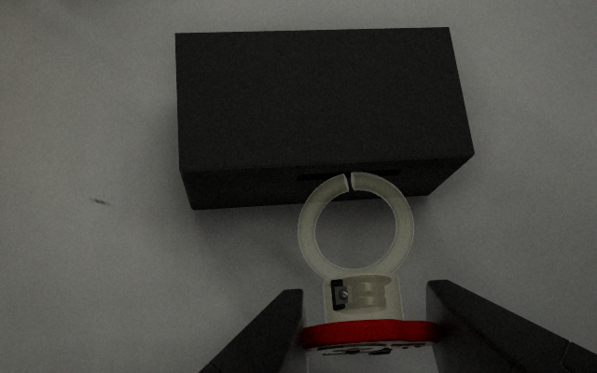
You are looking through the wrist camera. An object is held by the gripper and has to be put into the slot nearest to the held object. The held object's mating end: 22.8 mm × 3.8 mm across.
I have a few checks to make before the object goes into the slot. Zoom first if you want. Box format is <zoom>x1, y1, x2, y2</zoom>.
<zoom>230, 53, 550, 373</zoom>
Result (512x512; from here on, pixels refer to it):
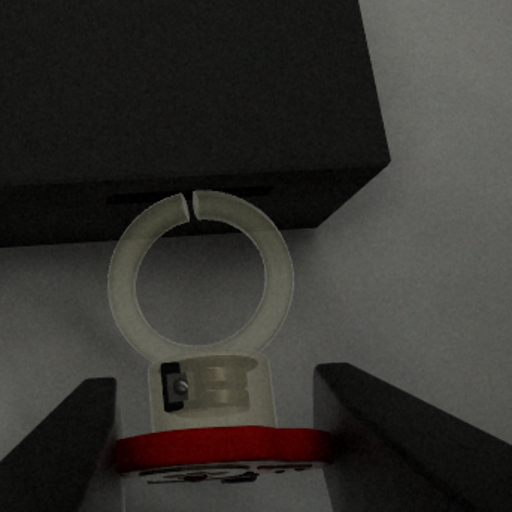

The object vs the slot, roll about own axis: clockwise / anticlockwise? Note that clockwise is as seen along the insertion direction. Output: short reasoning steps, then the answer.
Across its leading end, its midline runs from [146, 202] to [233, 187]
Matched to the slot, that would run from [145, 195] to [233, 193]
So it's rolled about 23° anticlockwise
Answer: anticlockwise

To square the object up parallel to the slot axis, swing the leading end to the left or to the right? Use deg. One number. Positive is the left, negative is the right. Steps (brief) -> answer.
Leading end at [189, 194]
30 mm back along its center line: [215, 435]
If it were straight, that would be at [220, 436]
The difference has a component of 5.2 px to the left
At about 8.67 px/mm, that's 5.2 / 8.67 = 0.6 mm
Its tail end leans asin(0.6 / 30) = 1° that way, so its leading end points to the right
Answer: 1

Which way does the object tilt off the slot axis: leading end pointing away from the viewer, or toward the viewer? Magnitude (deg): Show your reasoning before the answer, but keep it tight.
If it were straight, the object would be seen about 72° from end-on
It's seen about 68° from end-on
Its tail end leans 72 - 68 = 4° toward the viewer, so its leading end points away from the viewer
Answer: away, 4 deg

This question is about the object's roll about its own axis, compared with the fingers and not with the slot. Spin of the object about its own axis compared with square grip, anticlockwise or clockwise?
anticlockwise

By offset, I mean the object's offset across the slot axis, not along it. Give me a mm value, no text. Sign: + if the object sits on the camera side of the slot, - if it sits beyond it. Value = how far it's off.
9.8

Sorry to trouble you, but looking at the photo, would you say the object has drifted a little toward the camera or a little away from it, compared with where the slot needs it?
toward

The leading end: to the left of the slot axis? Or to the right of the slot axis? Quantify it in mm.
left, 0.1 mm

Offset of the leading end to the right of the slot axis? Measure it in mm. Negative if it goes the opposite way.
-0.1

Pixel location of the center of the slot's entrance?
[190, 195]

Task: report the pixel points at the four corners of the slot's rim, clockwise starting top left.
[108, 194], [276, 185], [267, 195], [105, 204]

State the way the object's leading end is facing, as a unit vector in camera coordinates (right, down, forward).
[-0.07, -0.93, 0.36]

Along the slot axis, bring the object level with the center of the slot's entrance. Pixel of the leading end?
[186, 172]

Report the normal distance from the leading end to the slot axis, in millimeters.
9.8 mm
